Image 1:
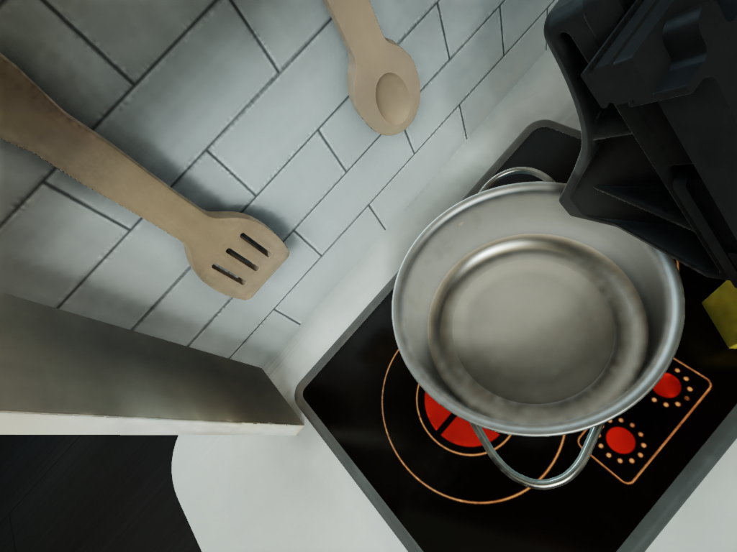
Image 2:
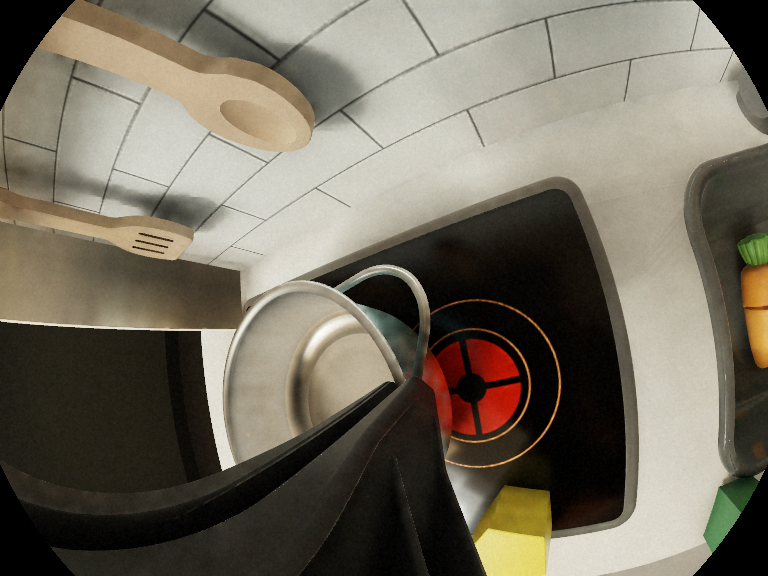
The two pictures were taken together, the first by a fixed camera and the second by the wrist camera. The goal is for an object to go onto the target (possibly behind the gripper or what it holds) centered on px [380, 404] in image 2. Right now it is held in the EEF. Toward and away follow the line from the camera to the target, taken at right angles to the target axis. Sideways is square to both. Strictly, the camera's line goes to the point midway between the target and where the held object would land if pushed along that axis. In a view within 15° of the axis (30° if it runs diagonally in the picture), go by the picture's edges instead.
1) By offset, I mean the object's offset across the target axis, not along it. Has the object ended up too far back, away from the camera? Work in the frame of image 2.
Yes

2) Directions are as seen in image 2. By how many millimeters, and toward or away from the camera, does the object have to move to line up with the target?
1 mm toward the camera.

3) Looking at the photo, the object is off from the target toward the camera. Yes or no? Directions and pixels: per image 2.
No

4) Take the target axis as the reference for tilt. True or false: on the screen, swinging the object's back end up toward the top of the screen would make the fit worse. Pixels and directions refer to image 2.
True

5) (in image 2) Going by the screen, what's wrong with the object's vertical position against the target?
It's high

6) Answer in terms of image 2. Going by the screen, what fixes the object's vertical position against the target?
Bring it lower
